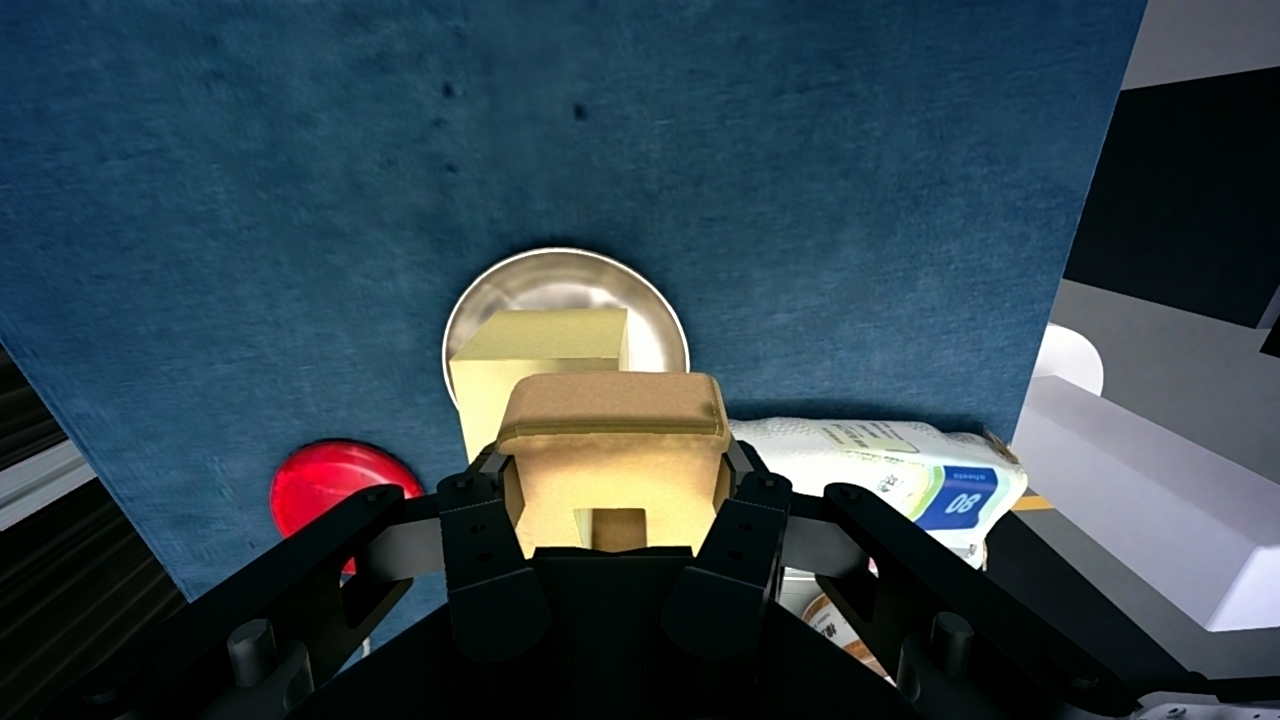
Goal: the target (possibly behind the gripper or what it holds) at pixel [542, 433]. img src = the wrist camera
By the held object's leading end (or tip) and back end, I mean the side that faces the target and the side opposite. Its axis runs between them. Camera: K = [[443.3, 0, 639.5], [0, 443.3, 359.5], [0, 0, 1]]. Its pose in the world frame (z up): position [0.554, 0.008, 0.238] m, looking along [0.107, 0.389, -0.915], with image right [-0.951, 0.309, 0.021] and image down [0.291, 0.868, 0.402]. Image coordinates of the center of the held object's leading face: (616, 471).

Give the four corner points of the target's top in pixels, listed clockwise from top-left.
(448, 360), (622, 361), (623, 495), (472, 495)
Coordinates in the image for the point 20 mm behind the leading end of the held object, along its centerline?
(615, 515)
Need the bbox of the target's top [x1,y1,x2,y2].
[448, 360, 623, 495]
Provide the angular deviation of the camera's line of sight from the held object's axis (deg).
50.9
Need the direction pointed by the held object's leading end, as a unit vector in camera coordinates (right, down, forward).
[-0.02, -0.60, 0.80]
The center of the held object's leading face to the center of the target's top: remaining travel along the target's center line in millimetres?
20 mm
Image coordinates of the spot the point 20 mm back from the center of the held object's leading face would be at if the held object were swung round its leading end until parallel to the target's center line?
(615, 506)
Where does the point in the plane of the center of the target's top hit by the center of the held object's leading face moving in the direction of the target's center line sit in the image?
(618, 443)
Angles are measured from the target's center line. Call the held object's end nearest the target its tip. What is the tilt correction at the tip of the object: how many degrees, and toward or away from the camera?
12.7° away from the camera
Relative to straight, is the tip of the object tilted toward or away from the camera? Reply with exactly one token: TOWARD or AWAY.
TOWARD
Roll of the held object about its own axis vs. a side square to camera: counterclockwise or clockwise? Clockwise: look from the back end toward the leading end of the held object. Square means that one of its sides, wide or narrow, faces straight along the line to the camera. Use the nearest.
Counterclockwise
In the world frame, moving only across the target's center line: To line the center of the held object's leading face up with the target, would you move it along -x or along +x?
+x
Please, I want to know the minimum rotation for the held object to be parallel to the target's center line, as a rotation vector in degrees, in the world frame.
[12, -4, 0]
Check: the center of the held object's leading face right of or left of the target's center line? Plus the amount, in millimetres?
34 mm right
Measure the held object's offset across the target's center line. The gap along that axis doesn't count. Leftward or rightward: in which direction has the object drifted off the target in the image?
Rightward
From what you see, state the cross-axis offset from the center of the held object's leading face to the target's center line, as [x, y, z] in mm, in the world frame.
[29.8, -16.0, 0.0]
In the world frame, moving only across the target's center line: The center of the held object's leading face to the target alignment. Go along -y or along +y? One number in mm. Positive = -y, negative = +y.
+16
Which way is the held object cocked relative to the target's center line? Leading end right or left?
Left
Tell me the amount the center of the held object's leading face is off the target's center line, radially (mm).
34
